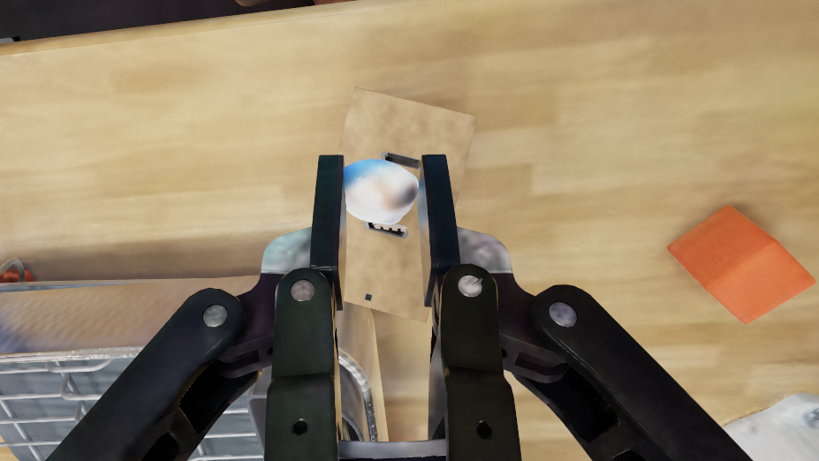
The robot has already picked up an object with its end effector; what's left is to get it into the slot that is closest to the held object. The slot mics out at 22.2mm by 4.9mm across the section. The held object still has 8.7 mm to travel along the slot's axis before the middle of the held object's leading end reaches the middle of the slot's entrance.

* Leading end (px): (390, 228)
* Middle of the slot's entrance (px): (385, 228)
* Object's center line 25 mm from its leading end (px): (389, 224)
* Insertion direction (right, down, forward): [0.07, 0.04, 1.00]
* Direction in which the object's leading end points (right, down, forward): [0.12, 0.18, 0.98]
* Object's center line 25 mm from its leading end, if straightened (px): (391, 231)
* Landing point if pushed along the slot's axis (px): (390, 228)
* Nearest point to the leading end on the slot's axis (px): (385, 229)
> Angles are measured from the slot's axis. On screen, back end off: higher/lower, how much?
Higher, 8°
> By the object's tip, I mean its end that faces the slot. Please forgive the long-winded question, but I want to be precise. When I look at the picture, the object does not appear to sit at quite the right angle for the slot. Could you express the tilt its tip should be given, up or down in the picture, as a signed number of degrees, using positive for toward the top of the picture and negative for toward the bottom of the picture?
+8°
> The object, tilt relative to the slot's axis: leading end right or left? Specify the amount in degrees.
3 degrees right
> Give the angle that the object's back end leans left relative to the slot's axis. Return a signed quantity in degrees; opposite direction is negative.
+3
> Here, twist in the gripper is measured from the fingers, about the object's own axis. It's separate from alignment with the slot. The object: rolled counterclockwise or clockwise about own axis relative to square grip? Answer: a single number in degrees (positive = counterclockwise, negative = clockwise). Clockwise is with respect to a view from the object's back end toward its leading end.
-8
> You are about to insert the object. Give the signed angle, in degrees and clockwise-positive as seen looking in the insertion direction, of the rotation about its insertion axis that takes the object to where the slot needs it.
+8°
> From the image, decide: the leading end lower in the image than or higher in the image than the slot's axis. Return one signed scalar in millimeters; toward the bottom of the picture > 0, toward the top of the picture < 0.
-0.3
